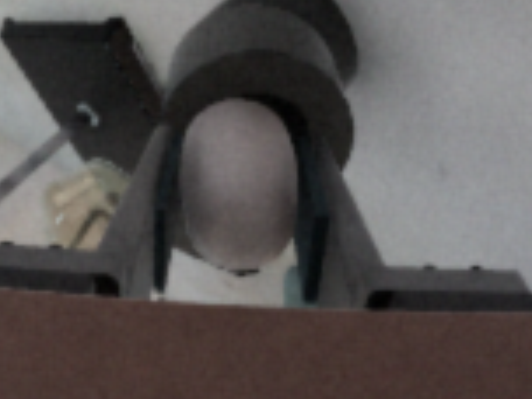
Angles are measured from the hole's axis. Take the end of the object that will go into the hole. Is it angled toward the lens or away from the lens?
Away from the lens
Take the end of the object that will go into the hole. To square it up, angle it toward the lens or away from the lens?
Toward the lens
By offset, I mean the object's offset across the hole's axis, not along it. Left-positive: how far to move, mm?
-6 mm
